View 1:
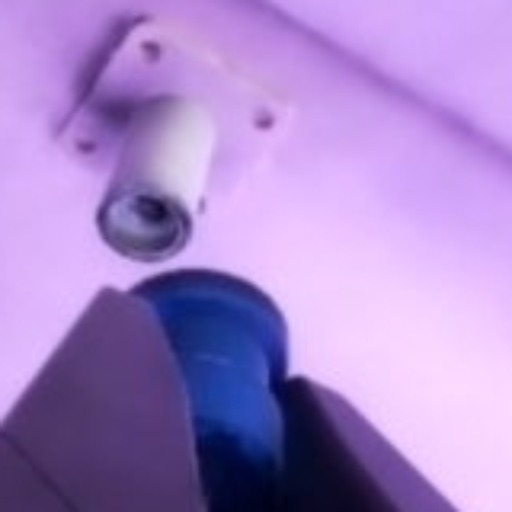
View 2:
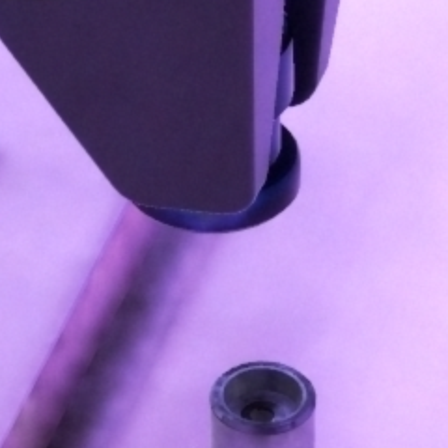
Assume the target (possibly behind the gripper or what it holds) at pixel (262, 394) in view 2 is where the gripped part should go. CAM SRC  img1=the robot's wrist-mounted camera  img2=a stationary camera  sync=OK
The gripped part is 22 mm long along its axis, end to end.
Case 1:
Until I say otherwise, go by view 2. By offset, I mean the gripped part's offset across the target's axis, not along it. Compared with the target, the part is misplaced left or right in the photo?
Left
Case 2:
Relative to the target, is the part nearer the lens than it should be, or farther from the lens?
Farther
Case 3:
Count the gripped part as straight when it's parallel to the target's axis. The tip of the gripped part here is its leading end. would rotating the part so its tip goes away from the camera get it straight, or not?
yes
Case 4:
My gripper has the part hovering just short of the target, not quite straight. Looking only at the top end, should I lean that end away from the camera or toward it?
Toward the camera.
